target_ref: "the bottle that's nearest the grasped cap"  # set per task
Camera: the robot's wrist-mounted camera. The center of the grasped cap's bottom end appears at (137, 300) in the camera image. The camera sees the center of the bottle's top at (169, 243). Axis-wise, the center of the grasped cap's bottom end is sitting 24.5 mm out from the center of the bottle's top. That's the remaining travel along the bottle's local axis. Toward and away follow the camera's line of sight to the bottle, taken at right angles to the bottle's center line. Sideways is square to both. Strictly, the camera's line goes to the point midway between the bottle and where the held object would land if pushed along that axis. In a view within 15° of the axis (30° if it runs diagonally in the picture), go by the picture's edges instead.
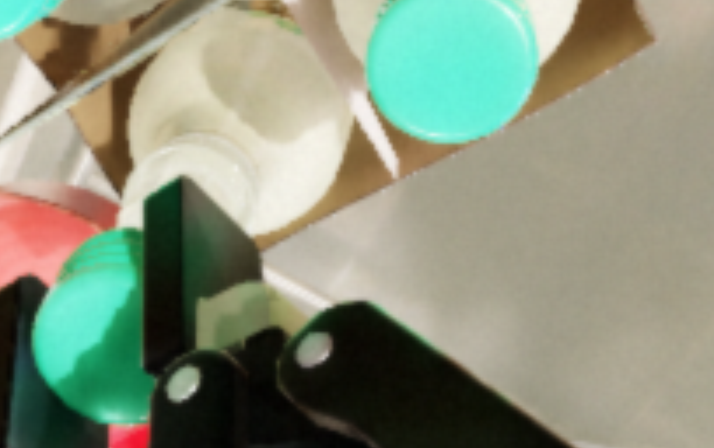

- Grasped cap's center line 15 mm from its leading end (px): (118, 347)
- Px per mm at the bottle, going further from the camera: 5.2
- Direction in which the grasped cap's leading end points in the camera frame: [0.23, -0.42, 0.88]
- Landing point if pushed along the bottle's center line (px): (171, 242)
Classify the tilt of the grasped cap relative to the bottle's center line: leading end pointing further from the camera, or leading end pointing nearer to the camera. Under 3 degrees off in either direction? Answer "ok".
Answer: ok
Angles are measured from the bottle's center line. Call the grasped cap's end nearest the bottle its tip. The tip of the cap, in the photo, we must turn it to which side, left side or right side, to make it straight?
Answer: right
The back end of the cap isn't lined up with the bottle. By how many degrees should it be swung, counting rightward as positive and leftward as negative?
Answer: -4°
